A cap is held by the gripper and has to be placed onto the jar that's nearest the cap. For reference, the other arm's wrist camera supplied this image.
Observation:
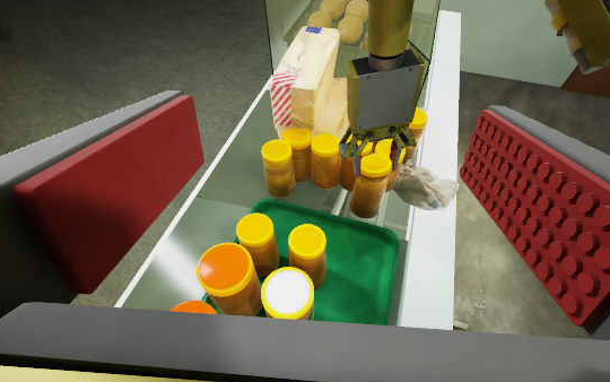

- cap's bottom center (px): [375, 167]
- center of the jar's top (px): [374, 169]
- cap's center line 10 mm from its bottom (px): [375, 163]
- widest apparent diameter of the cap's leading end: 33 px
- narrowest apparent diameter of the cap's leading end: 18 px
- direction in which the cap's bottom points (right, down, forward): [0.13, 0.74, 0.66]
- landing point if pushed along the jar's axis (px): [373, 172]
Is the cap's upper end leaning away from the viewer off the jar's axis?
yes
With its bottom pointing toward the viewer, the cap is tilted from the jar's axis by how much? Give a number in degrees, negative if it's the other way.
9
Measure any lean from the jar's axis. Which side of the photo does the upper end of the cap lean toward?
The left.
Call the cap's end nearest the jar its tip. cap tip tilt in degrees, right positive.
12
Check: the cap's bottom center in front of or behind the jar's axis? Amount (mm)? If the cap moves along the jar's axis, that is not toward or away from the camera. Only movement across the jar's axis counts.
Can't tell exactly from this view: somewhere between 15 mm in front and 3 mm in front. I'd look again from closer, or from another side.
